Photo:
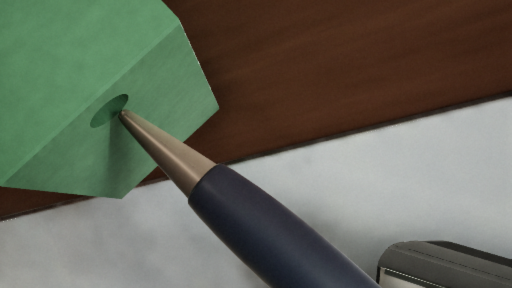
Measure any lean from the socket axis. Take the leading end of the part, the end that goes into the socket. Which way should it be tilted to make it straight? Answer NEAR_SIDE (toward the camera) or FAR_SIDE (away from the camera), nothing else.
NEAR_SIDE

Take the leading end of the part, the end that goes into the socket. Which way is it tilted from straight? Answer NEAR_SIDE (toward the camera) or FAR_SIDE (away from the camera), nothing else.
FAR_SIDE

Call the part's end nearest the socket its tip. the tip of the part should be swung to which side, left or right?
right

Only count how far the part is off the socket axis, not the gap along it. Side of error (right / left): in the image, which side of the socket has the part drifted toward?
Right

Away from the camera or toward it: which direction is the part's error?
Away from the camera.

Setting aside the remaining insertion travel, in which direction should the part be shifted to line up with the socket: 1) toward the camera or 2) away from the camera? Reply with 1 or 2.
1
